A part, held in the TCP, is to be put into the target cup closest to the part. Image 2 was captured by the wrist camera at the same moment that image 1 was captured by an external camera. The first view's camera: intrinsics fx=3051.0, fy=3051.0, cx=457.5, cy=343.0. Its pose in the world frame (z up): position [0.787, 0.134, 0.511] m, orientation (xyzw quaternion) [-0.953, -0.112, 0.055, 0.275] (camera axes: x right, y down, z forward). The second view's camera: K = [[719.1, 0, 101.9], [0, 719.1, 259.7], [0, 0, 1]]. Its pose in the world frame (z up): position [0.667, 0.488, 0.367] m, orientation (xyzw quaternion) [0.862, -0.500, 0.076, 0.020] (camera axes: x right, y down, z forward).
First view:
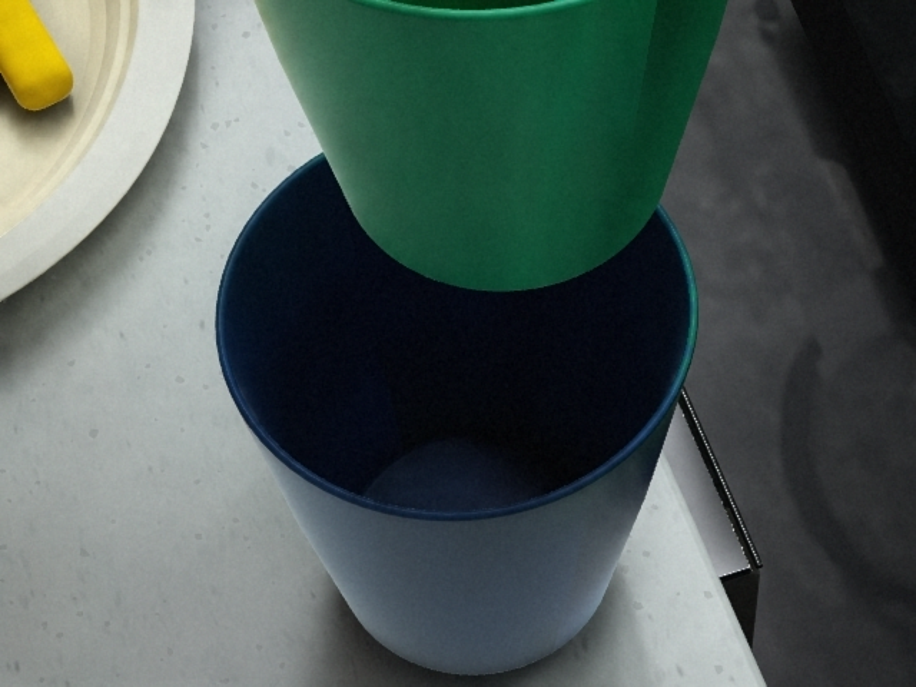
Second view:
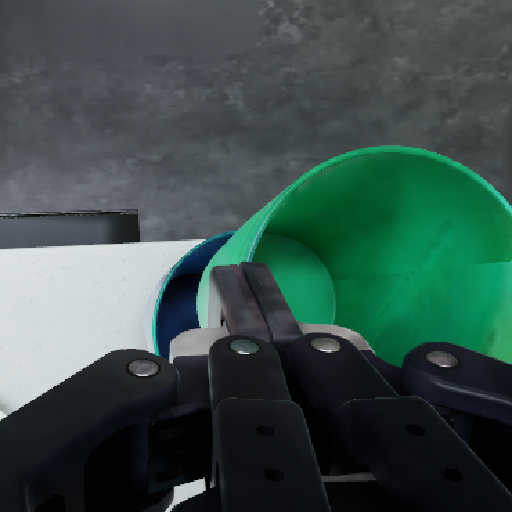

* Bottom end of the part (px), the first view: (504,156)
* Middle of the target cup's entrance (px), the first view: (455,307)
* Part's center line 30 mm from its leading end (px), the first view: (497,35)
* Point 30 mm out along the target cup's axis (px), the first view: (447,201)
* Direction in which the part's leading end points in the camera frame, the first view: [0.05, 0.54, 0.84]
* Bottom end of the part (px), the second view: (267,303)
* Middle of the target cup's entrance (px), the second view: (250,329)
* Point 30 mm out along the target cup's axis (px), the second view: (281,334)
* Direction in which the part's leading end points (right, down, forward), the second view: [-0.14, 0.04, 0.99]
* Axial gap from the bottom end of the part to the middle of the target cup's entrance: 3.05 cm
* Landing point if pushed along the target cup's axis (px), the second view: (238,302)
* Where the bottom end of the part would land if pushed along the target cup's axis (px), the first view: (510,266)
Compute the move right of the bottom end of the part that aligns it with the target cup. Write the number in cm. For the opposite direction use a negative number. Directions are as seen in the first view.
-0.93
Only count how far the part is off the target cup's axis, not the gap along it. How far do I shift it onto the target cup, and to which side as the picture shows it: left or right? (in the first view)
9.3 mm to the left
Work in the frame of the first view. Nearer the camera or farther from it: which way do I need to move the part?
Nearer the camera.
